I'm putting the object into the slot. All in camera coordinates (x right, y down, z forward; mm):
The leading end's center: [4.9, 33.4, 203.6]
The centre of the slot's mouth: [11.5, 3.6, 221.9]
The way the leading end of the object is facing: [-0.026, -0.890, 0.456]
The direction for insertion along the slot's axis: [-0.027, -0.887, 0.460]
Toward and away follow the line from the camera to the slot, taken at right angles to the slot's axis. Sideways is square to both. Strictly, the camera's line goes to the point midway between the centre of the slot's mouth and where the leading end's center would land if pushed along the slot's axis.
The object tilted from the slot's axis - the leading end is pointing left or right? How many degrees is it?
0.0°
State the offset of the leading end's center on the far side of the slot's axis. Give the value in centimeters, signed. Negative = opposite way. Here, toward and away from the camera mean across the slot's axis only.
-0.29
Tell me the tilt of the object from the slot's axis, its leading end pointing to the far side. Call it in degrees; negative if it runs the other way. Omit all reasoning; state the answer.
-0.3
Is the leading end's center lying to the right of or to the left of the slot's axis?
Left
